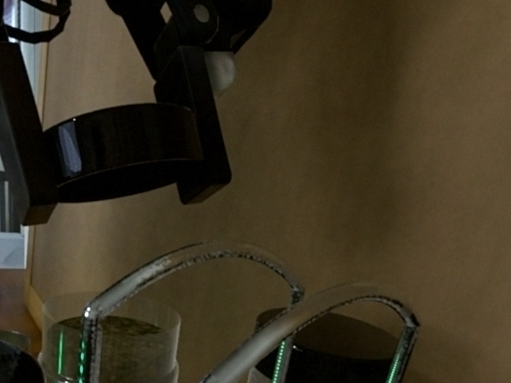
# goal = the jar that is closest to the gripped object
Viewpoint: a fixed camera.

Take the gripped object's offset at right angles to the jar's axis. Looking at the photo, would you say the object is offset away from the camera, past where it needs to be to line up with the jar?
Yes
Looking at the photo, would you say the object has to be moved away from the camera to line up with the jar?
No
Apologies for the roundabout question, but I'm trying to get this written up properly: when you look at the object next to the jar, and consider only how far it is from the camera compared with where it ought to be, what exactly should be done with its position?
Move it closer to the camera
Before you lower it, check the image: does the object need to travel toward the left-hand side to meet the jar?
Yes
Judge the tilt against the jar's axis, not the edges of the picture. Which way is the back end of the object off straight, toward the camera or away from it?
Away from the camera, by 14°.
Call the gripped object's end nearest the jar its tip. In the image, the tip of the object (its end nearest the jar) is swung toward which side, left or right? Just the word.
right
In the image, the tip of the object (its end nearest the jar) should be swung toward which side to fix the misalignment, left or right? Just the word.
left
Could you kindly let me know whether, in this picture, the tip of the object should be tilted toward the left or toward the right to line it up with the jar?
The tip should be tilted toward the left.
